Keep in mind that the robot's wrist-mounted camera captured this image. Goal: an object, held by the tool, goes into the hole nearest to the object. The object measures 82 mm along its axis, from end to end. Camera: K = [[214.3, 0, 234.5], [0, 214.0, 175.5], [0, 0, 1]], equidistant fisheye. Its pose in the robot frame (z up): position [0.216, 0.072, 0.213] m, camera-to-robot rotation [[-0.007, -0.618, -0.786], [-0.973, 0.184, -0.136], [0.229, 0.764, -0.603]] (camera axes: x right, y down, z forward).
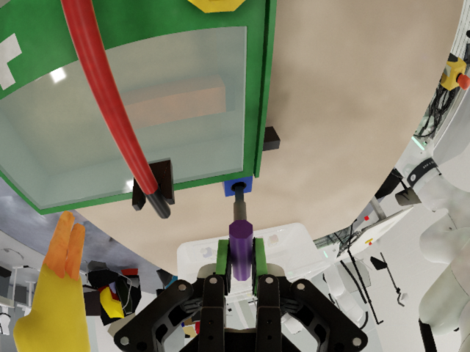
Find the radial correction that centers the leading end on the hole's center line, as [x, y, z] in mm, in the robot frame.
[-0.2, 0.0, 0.0]
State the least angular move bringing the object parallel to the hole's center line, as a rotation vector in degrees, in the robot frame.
[12, -12, 0]
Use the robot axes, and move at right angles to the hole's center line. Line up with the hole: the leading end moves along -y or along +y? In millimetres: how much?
0.0 mm
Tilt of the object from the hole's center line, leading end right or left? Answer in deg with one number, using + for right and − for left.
10
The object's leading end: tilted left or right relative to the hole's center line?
right
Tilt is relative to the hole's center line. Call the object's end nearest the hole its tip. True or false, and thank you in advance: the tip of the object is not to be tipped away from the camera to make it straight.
True
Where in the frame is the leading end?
(239, 188)
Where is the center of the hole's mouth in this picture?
(238, 186)
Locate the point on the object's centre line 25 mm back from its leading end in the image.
(239, 207)
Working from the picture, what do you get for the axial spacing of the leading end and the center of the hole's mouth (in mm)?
1.9 mm
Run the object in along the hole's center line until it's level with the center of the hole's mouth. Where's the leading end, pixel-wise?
(238, 186)
